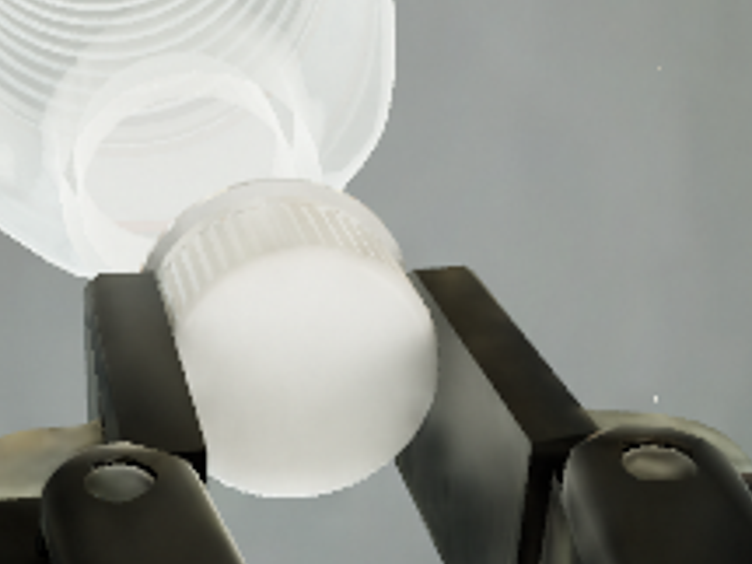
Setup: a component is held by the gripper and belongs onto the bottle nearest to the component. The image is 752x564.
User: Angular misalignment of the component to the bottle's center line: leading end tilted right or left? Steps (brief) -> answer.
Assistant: Leading end at (267, 306)
10 mm back along its center line: (288, 350)
If it were straight, that would be at (282, 353)
The difference has a component of 7.0 px right
At about 10.89 px/mm, that's 7.0 / 10.89 = 0.6 mm
Its back end leans asin(0.6 / 10) = 3° that way, so its leading end points left
Answer: left
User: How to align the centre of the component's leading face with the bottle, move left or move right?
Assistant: left
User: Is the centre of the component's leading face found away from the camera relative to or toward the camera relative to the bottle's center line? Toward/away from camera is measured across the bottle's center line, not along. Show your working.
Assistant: Leading end at (267, 306), bottle at (188, 198)
Gap along the axis ≈ 9.3 mm
Pushed straight on, it lands at (256, 266)
Its miss has a component of 82.9 px away from the camera
Scale that way ≈ 8.9 px/mm
Offset = 82.9 / 8.9 = 9.3 mm
Answer: away
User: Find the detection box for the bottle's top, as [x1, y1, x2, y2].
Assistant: [78, 94, 298, 296]
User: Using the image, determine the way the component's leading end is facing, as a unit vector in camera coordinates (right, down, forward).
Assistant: [-0.04, -0.40, 0.91]
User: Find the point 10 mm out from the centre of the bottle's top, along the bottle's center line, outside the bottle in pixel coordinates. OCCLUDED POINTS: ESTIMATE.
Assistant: (197, 238)
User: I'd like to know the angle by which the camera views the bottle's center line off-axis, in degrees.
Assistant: 23°
